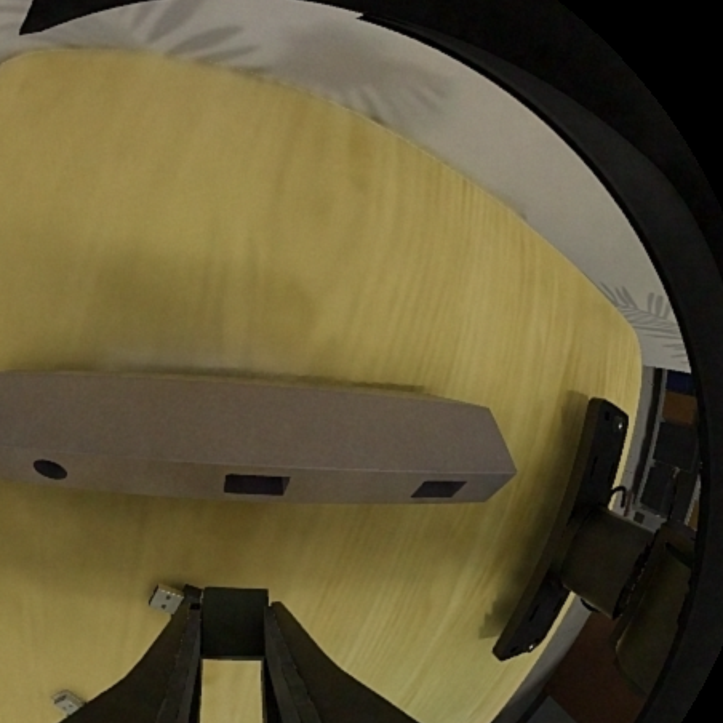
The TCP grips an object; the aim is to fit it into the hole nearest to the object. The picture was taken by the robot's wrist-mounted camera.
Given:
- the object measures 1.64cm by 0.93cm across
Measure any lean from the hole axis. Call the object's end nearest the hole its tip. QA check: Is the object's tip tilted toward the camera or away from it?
The tip is tilted 5° away from the camera.
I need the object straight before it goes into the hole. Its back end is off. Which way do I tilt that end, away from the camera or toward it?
Away from the camera.
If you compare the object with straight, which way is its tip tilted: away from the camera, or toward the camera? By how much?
Away from the camera, 5 degrees
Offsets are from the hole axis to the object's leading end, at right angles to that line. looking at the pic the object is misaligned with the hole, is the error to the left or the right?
to the left
